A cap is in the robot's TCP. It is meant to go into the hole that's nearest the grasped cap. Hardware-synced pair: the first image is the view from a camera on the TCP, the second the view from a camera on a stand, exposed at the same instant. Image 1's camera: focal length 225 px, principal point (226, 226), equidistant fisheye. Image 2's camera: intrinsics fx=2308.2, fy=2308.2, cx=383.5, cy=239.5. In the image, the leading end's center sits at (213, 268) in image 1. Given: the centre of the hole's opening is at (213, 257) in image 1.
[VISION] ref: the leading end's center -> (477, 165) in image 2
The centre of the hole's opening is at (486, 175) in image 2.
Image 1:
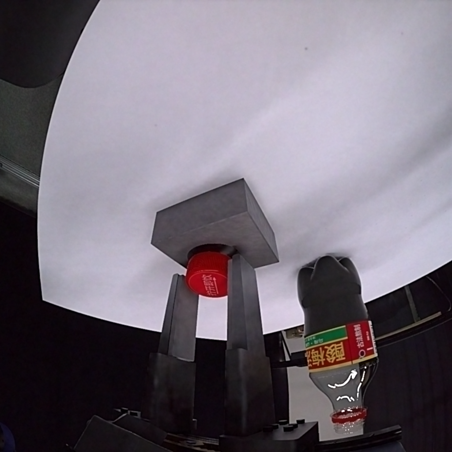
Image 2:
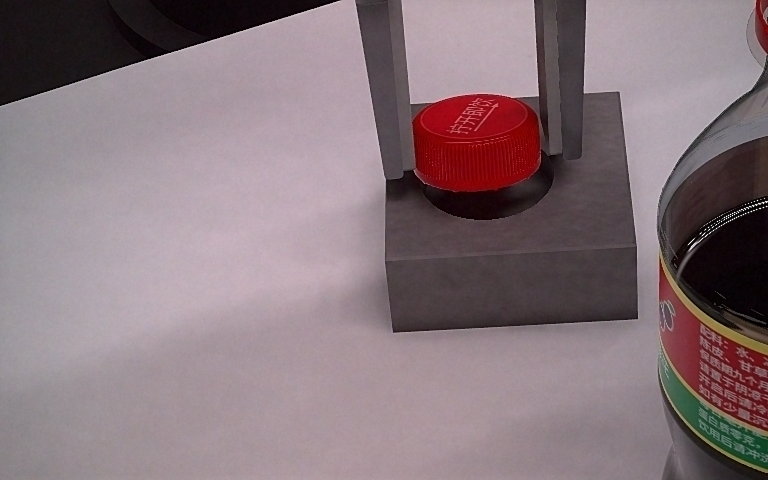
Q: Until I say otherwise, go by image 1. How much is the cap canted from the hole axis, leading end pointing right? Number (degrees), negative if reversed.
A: 7

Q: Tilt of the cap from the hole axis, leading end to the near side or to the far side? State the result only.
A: Far side

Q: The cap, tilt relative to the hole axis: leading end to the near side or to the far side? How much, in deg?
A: Far side, 13 degrees

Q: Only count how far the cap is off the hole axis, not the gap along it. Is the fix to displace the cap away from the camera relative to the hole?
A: No

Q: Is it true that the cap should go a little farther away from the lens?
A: No
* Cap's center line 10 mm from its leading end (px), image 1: (211, 281)
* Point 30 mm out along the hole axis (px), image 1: (214, 306)
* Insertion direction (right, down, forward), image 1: [-0.03, -0.80, 0.60]
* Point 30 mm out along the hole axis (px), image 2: (479, 74)
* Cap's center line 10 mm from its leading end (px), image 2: (474, 126)
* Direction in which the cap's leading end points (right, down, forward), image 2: [0.08, 0.89, 0.45]
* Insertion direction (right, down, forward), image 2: [0.08, 0.74, 0.66]
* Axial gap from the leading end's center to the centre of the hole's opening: 5.4 mm
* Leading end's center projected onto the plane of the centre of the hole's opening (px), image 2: (478, 183)
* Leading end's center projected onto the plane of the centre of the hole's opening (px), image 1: (213, 260)
